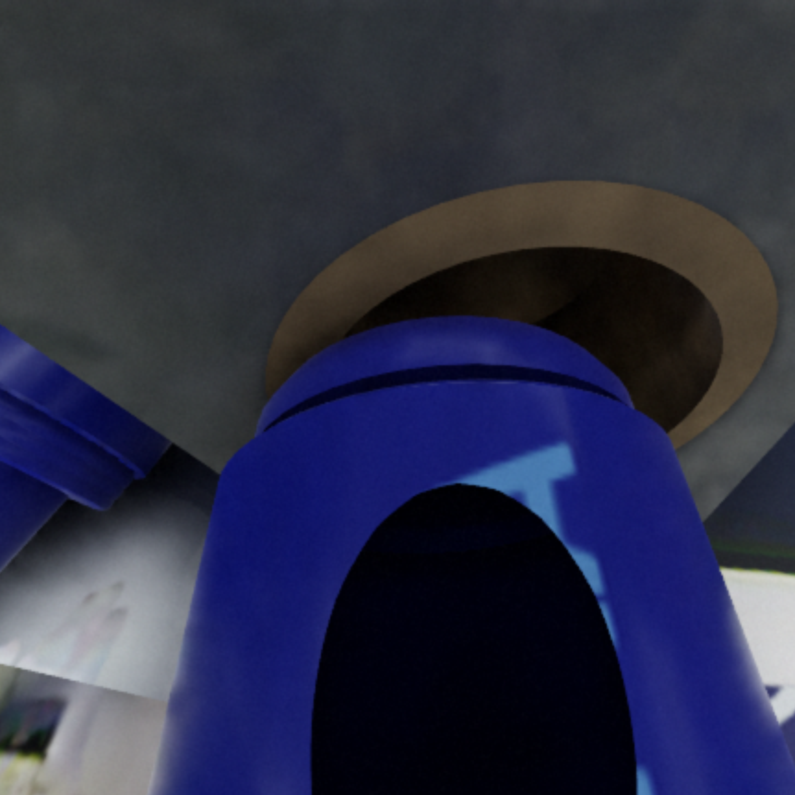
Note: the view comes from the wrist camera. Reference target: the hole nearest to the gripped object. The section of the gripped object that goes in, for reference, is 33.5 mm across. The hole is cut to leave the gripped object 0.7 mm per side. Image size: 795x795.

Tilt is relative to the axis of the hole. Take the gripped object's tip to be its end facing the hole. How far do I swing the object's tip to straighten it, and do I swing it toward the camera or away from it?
2°, away from the camera
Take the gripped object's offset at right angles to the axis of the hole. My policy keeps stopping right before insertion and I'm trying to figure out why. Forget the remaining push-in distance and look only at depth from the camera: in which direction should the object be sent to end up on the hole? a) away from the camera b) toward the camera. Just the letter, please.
a
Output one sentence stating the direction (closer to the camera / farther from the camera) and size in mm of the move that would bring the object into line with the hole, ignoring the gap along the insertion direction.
Move it 2.5 mm farther from the camera.
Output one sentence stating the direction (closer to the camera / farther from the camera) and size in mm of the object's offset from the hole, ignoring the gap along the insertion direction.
The object is 2.5 mm closer to the camera.
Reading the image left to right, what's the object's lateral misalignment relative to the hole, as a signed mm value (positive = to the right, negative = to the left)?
-6.2 mm
